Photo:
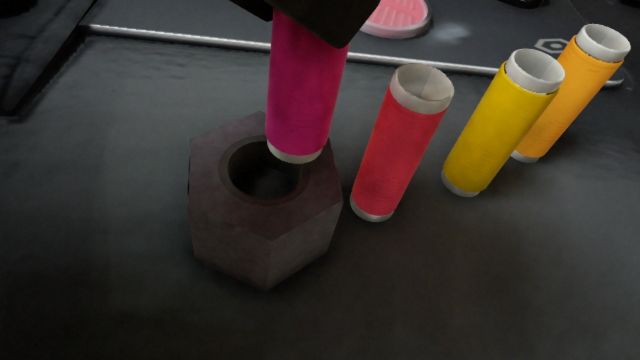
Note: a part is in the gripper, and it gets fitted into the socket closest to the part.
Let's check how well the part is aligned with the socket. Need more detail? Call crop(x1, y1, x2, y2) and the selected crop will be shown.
crop(120, 0, 410, 290)
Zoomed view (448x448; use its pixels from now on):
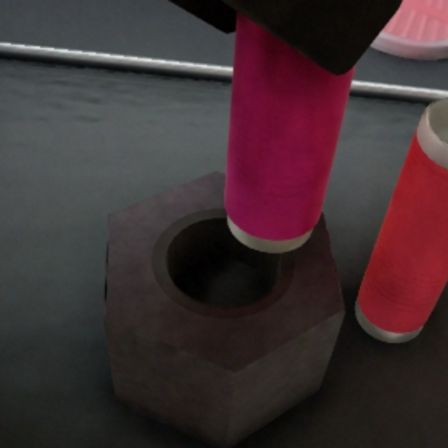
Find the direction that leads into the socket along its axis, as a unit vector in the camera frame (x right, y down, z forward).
[-0.15, 0.61, 0.77]
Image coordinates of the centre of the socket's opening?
(224, 260)
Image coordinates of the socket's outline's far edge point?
(230, 218)
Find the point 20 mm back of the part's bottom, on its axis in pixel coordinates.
(282, 142)
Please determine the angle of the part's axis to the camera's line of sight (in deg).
43
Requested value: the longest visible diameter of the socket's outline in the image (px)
116
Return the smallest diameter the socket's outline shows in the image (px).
88
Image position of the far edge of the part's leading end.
(273, 191)
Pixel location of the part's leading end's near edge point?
(267, 254)
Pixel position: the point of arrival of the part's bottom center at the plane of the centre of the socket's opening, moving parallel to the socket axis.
(269, 224)
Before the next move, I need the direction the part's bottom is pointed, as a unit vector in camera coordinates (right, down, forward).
[-0.15, 0.61, 0.77]
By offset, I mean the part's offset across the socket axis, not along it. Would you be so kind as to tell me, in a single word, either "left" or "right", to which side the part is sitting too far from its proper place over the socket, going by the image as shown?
right
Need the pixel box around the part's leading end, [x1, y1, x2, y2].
[227, 191, 312, 254]
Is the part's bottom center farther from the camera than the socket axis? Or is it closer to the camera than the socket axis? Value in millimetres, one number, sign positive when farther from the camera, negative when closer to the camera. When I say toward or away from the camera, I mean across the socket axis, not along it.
10.4
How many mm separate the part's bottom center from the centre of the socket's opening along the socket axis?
0.9 mm
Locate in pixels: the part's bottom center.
(270, 221)
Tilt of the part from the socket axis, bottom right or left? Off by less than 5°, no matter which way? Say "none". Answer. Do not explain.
none
